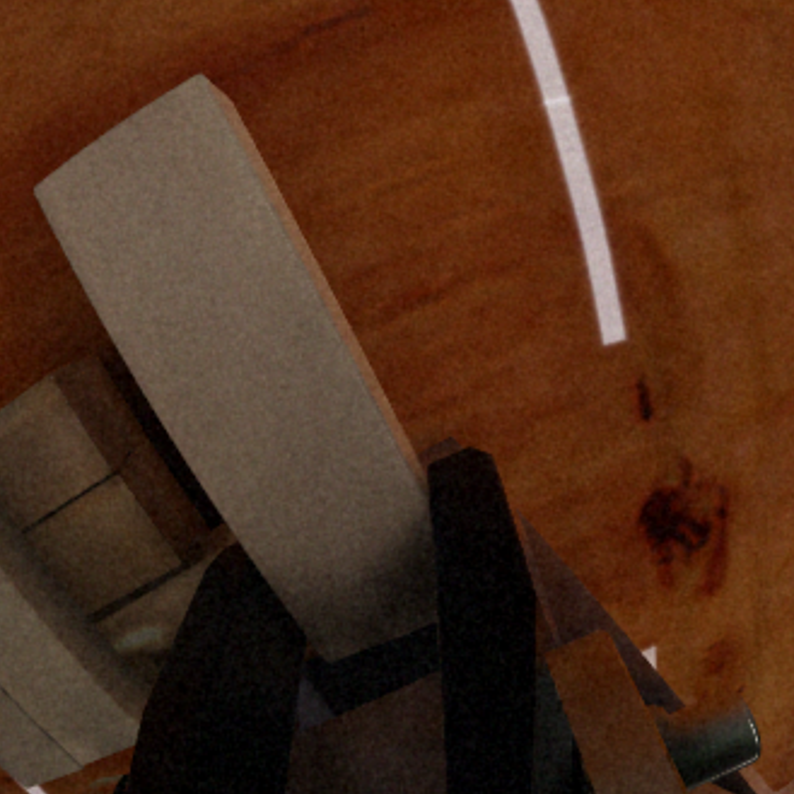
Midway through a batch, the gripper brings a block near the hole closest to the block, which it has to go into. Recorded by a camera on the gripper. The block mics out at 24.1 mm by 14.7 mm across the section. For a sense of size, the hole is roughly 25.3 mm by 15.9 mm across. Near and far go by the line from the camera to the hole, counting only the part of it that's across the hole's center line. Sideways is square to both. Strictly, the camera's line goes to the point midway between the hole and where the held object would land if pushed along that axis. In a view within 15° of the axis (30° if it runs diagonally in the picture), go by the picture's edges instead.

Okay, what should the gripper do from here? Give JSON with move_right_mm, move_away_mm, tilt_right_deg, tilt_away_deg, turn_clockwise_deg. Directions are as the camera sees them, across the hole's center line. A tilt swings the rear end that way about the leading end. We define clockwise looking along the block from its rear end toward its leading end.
{"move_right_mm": -8.6, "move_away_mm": -1.2, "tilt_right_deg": 1, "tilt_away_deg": 0, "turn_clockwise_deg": -8}
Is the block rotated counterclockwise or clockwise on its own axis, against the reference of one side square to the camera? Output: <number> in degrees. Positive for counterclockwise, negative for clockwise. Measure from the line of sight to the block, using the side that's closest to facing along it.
-15.7
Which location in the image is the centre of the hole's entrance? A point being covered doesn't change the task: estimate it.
(368, 665)
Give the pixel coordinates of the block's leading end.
(398, 607)
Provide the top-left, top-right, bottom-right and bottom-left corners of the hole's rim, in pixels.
(295, 665), (431, 601), (456, 661), (299, 732)
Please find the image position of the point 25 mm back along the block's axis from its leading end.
(317, 472)
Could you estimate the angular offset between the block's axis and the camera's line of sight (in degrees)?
55.4 degrees
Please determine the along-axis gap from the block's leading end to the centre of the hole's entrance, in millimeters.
6 mm
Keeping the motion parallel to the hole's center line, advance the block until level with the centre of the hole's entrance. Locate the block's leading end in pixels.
(413, 631)
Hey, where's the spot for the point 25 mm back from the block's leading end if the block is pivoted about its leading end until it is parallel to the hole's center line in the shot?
(320, 471)
